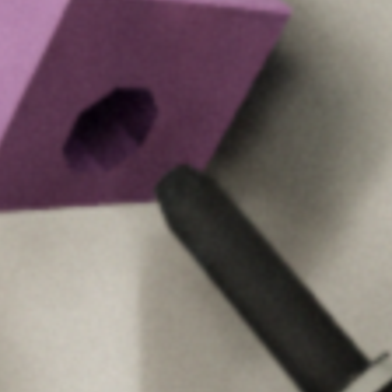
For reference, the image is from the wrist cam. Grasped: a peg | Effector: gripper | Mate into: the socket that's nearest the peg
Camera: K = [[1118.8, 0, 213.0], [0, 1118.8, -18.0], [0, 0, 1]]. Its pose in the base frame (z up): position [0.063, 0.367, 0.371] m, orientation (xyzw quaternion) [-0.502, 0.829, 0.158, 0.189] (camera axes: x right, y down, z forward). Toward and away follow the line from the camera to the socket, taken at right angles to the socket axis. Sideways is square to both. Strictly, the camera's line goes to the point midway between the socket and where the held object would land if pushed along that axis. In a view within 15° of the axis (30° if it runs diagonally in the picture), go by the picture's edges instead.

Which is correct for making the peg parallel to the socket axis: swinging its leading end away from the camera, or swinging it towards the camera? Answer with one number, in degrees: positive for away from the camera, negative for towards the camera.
+13
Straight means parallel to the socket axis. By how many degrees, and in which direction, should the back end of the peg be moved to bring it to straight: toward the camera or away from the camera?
13°, toward the camera
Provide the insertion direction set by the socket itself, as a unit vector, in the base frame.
[0.82, 0.49, -0.30]
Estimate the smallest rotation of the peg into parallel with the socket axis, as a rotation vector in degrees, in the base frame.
[-3, 10, 8]
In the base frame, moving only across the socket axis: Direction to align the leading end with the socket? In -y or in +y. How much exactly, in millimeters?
1.9 mm +y
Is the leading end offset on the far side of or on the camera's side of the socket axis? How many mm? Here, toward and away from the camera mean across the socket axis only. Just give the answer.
1.7 mm to the camera's side
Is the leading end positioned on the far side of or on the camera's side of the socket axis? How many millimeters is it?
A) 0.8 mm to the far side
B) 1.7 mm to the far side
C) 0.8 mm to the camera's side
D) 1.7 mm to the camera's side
D
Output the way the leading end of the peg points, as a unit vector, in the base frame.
[0.92, 0.38, -0.13]
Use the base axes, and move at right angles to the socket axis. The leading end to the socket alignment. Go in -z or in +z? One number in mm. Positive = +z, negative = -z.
-0.5
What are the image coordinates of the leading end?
(170, 177)
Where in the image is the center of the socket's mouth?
(111, 131)
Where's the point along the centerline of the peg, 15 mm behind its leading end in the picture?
(256, 282)
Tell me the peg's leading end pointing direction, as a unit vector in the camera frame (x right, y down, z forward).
[-0.62, -0.66, 0.43]
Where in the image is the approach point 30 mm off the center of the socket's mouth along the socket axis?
(266, 313)
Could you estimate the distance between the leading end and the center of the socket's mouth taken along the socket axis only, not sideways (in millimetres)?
11.3
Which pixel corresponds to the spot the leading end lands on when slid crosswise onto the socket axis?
(164, 193)
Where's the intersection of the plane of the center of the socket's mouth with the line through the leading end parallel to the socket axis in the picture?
(116, 115)
